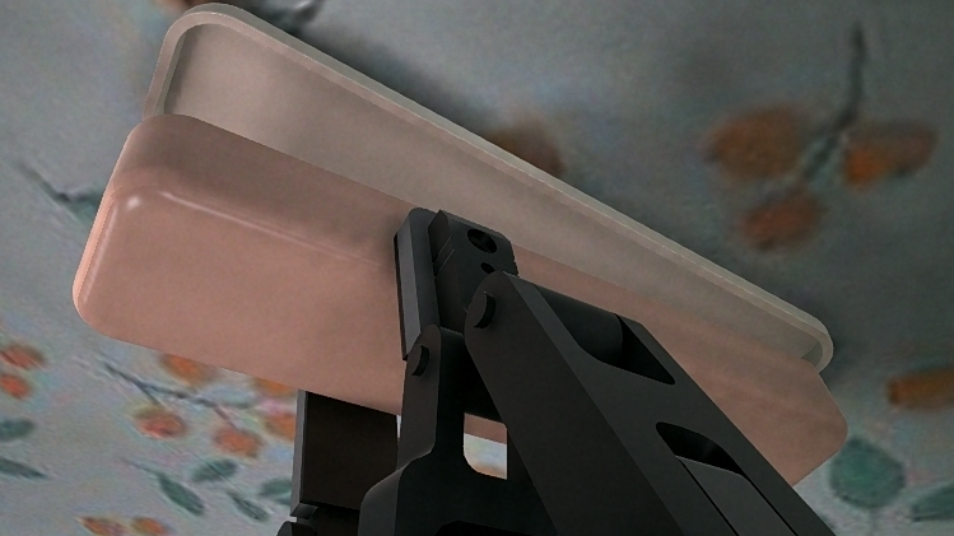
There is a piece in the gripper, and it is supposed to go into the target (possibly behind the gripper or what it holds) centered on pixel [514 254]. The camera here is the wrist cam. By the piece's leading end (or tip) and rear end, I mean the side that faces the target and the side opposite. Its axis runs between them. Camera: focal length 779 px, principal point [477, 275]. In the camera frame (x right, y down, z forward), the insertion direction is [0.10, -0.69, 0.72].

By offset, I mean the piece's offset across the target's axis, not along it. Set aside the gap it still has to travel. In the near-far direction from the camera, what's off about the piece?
It's too far from the camera.
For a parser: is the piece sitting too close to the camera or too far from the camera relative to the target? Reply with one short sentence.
It is too far from the camera.
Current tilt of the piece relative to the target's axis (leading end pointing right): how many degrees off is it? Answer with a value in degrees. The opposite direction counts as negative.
-12.7
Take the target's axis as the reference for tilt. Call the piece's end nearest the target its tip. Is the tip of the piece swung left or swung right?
It's swung left.
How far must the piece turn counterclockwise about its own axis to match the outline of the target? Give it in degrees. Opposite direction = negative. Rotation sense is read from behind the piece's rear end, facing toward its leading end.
1.0
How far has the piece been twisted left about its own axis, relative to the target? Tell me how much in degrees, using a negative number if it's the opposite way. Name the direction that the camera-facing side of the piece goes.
-1.0
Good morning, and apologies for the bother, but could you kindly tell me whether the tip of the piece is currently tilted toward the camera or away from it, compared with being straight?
Away
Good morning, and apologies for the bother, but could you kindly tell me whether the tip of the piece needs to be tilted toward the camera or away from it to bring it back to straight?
Toward
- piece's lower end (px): [512, 322]
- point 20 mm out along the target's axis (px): [508, 307]
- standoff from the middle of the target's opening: 22.7 mm
